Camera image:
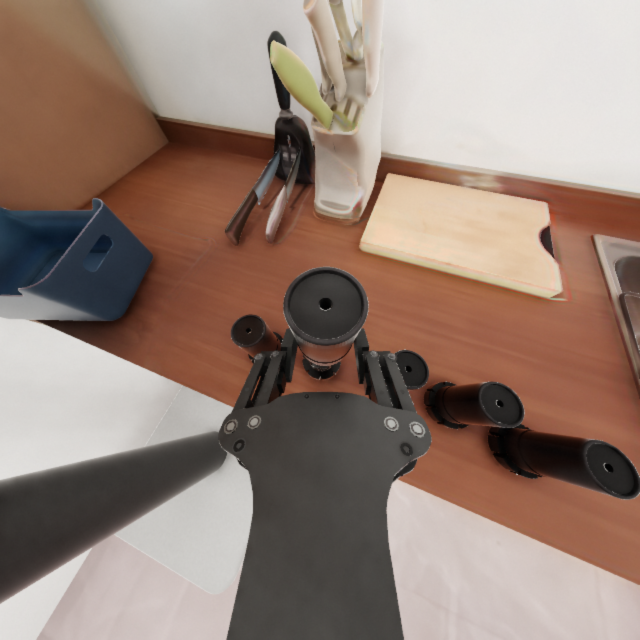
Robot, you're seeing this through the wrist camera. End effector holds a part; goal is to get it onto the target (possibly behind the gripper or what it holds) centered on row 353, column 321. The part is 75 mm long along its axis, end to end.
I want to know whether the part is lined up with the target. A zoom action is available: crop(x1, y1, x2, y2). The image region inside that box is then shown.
crop(260, 250, 430, 420)
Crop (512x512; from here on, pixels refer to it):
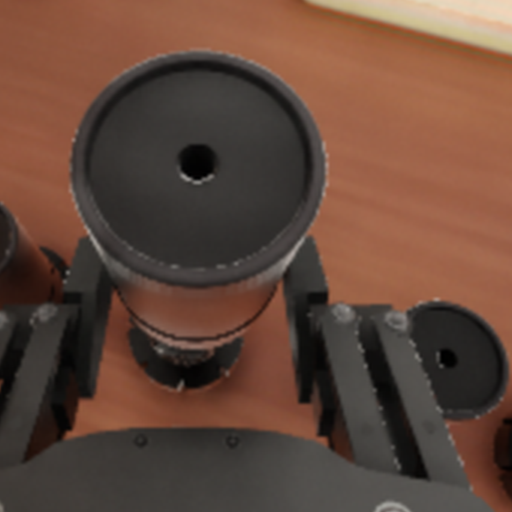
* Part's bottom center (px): x=194, y=270
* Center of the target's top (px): x=186, y=313
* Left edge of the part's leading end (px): x=117, y=270
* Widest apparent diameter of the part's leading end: 155 px
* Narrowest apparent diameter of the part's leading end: 151 px
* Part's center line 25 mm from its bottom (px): x=195, y=245
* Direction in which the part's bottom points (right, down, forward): [0.02, 0.33, 0.94]
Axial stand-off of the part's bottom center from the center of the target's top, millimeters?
Hard to tell when looking along the axis: about 75 to 101 mm. A look from the side would help.
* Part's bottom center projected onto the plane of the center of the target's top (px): x=194, y=338
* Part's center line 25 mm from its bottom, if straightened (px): x=195, y=236
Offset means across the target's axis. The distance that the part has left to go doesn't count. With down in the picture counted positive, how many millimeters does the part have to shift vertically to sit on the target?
-10.7 mm
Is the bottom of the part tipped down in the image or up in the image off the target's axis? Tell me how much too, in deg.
5° up
